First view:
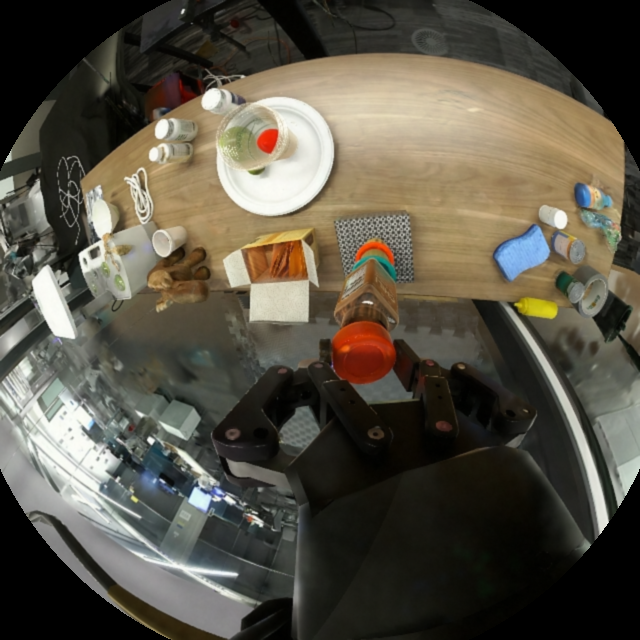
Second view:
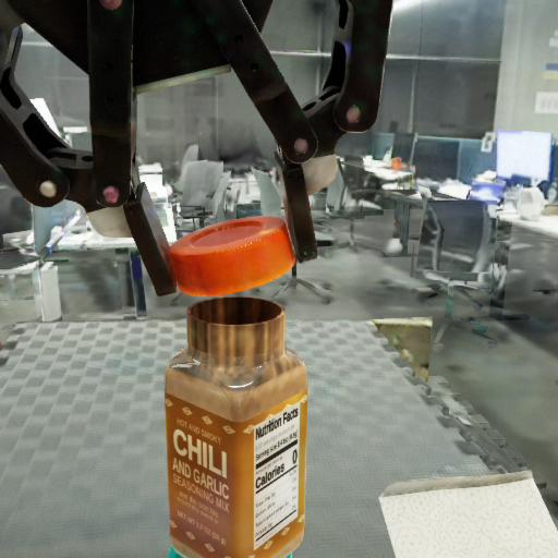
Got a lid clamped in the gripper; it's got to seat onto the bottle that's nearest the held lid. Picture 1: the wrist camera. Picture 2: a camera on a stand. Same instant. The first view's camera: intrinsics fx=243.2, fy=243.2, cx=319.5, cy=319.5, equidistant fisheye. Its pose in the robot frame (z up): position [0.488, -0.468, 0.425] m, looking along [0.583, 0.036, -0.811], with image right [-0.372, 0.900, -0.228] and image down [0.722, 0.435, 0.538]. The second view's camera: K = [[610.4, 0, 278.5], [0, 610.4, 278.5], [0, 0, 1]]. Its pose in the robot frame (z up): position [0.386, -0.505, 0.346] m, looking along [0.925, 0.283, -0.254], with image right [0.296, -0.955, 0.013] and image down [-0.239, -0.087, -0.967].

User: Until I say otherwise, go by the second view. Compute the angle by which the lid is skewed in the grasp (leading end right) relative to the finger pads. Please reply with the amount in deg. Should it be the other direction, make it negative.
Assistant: 0

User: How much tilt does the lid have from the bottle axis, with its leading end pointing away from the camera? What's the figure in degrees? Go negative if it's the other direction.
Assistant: 3

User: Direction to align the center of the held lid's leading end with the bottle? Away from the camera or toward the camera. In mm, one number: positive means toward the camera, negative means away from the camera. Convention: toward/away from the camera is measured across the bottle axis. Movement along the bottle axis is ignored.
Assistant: 0.5

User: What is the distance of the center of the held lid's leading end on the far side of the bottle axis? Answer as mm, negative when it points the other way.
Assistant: 0.5

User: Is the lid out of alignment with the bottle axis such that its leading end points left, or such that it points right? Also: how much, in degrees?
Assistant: Right, 13°

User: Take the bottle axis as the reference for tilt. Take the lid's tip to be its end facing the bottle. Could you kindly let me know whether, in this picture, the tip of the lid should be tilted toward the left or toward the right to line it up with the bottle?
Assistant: The tip should be tilted toward the left.

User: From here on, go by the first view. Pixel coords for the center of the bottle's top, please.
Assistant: (363, 335)

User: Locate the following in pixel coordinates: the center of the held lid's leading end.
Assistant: (361, 347)

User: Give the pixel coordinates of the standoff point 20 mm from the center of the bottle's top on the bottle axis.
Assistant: (361, 352)

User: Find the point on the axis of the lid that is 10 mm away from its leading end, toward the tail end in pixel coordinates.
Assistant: (363, 356)

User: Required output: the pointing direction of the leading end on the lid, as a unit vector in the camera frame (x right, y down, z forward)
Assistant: [0.00, -0.51, 0.86]

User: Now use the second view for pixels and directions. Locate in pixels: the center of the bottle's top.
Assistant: (236, 309)

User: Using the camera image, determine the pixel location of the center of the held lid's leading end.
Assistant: (236, 272)

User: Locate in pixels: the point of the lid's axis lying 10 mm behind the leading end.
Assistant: (230, 247)

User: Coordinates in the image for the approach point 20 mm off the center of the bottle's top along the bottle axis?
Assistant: (236, 257)

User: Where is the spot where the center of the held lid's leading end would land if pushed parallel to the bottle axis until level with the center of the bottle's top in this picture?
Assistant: (237, 309)

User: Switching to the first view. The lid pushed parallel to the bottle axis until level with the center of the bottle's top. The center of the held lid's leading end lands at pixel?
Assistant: (363, 336)

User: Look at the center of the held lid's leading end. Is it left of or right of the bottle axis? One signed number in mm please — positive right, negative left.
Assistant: -0.2

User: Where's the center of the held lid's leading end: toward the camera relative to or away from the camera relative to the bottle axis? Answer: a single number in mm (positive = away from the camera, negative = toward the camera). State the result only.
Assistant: 0.5
